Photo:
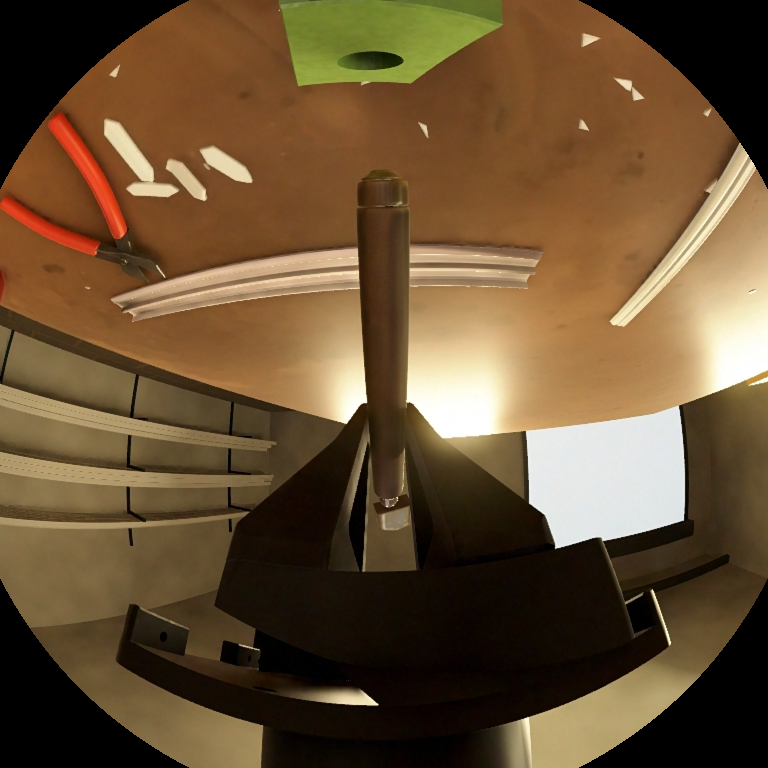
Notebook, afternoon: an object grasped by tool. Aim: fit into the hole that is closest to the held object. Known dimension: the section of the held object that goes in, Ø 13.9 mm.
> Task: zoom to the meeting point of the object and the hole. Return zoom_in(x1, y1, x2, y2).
zoom_in(250, 20, 580, 350)
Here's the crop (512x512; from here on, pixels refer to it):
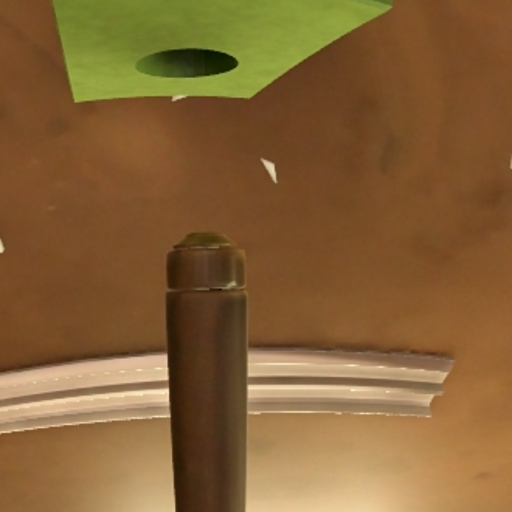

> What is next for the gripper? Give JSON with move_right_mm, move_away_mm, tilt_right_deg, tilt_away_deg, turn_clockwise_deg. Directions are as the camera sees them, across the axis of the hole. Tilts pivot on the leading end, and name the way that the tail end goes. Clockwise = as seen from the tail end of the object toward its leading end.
{"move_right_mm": -2.2, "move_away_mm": -3.8, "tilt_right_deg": 0, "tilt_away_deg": 6, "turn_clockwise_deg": 0}

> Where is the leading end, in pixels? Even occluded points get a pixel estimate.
(205, 233)

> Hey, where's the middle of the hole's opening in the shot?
(186, 64)

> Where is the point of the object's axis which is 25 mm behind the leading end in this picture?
(207, 370)

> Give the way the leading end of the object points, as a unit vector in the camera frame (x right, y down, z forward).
[-0.02, -0.81, -0.58]

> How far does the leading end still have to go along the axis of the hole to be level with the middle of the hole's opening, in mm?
30.4 mm

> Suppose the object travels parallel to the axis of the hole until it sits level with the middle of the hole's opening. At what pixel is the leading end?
(201, 70)

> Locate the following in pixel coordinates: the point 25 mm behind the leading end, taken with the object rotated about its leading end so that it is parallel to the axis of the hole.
(207, 366)
